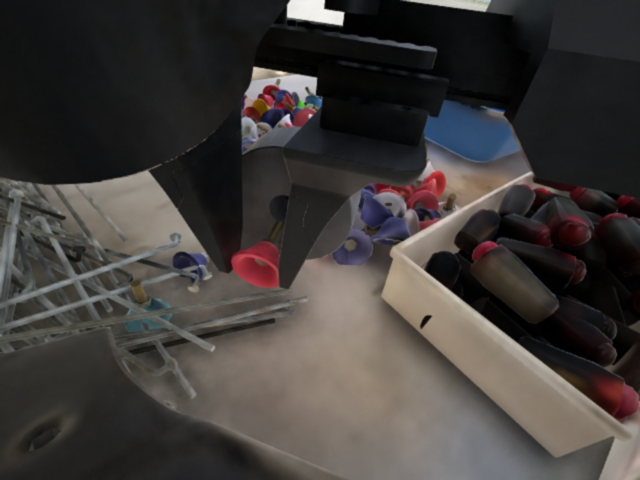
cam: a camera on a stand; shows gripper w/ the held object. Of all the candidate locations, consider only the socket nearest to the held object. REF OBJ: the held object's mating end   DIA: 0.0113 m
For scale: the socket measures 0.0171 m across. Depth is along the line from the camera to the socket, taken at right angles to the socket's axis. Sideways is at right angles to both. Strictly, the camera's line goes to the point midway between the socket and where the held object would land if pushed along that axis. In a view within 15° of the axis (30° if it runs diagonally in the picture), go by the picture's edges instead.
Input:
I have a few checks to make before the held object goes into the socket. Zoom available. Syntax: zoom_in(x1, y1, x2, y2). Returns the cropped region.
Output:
zoom_in(230, 160, 340, 270)
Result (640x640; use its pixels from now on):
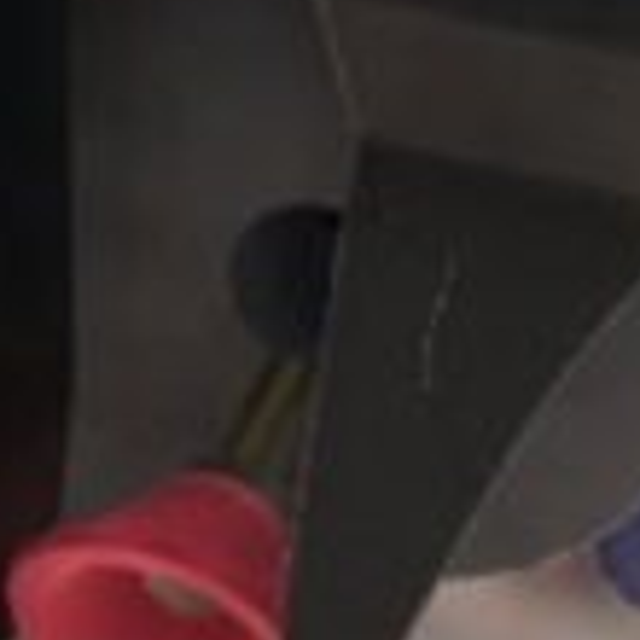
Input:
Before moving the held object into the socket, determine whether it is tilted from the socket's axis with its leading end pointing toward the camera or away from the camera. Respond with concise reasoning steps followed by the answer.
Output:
Leading end at (289,373)
20 mm back along its center line: (199,561)
If it were straight, that would be at (190,537)
The difference has a component of 18.8 px away from the camera
At about 8.98 px/mm, that's 18.8 / 8.98 = 2.1 mm
Its tail end leans asin(2.1 / 20) = 6° that way, so its leading end points toward the camera
Final answer: Toward
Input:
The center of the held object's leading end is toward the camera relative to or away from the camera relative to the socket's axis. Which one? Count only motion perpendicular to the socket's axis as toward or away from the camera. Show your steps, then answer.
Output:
Leading end at (289,373), socket at (327,296)
Gap along the axis ≈ 4.9 mm
Pushed straight in, it lands at (310,337)
Its miss has a component of 44.0 px away from the camera
Scale that way ≈ 9.2 px/mm
Offset = 44.0 / 9.2 = 4.8 mm
Final answer: Away
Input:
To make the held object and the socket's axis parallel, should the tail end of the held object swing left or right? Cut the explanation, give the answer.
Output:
Left
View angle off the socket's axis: 41 deg
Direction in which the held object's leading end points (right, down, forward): [0.25, -0.72, 0.65]
